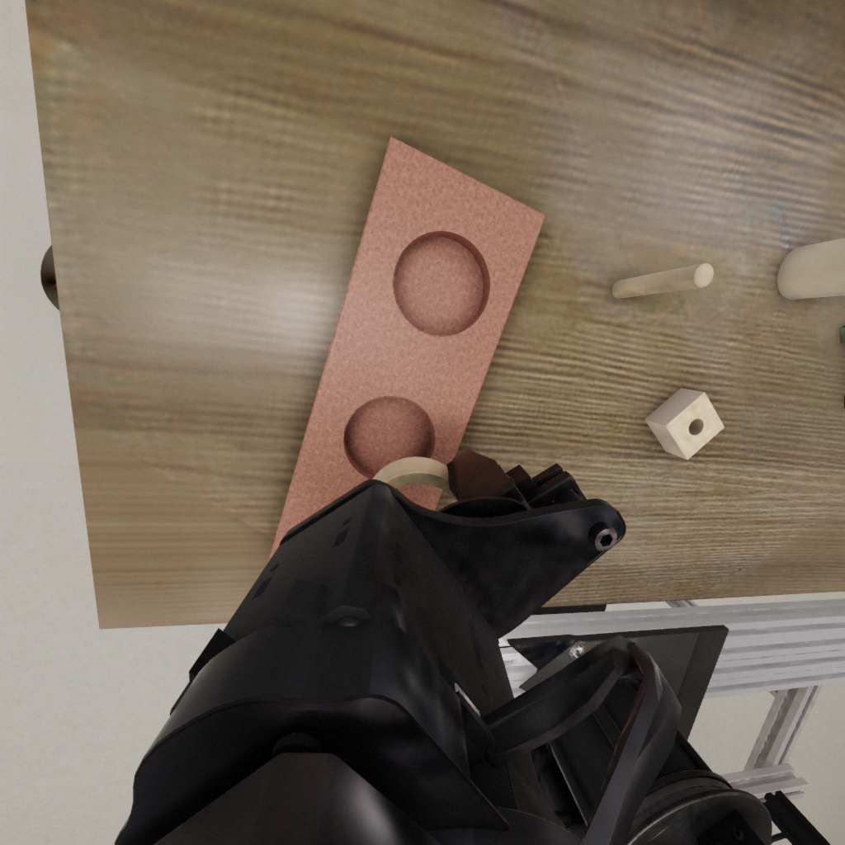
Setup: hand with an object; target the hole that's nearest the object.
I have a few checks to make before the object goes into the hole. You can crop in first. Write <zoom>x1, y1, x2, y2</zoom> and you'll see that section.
<zoom>310, 360, 530, 580</zoom>
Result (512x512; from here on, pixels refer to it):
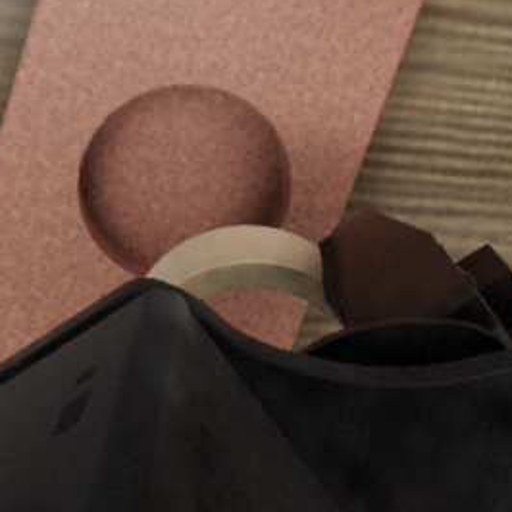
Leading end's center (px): x=245, y=328
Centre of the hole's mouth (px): x=187, y=188
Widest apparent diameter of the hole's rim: 214 px
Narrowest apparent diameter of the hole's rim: 200 px
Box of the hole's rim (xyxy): [77, 84, 291, 285]
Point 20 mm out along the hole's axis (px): x=197, y=219
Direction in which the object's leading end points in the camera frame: [-0.07, -0.29, 0.95]
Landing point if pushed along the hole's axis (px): x=220, y=257
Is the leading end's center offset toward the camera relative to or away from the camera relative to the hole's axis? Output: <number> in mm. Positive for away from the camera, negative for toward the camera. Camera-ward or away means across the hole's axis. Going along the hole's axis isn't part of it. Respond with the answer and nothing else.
17.4
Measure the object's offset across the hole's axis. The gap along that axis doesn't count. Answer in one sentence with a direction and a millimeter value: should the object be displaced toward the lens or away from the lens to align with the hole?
It should be displaced 17.4 mm toward the lens.
